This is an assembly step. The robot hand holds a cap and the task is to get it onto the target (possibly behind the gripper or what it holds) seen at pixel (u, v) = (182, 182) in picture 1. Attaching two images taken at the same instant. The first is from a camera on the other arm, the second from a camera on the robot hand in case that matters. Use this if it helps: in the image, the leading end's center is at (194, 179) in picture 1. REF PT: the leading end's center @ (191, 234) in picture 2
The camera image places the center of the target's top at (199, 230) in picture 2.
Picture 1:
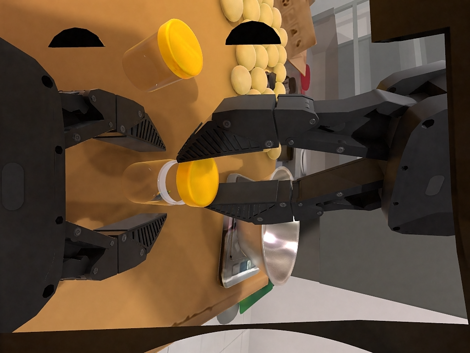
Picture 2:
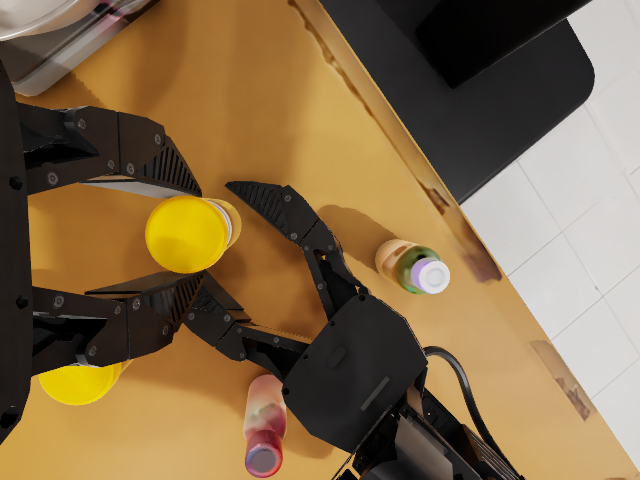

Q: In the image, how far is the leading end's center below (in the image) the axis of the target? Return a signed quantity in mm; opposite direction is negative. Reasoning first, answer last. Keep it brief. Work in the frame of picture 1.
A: Leading end at (194, 179), target at (182, 182)
Gap along the axis ≈ 14.0 mm
Pushed straight on, it lands at (182, 179)
Its miss has a component of 2.7 px up in the image
Scale that way ≈ 1.15 px/mm
Offset = 2.7 / 1.15 = 2.3 mm
=> -2.3
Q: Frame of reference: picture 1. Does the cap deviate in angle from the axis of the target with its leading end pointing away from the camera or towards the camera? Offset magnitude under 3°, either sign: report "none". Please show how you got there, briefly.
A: Leading end at (194, 179)
10 mm back along its center line: (204, 179)
If it were straight, that would be at (203, 179)
The difference has a component of 0.9 px away from the camera
At about 0.82 px/mm, that's 0.9 / 0.82 = 1.1 mm
Its tail end leans asin(1.1 / 10) = 6° that way, so its leading end points towards the camera
=> towards
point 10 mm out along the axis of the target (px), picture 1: (190, 182)
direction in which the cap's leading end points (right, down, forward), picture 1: [-0.90, 0.01, 0.43]
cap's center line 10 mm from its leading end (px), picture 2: (185, 234)
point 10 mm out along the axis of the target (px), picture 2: (195, 231)
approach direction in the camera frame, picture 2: [-0.13, -0.10, 0.99]
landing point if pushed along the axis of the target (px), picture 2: (196, 232)
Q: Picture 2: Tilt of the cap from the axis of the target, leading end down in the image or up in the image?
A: down
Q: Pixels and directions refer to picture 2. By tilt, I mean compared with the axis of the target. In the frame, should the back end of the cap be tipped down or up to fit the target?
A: down
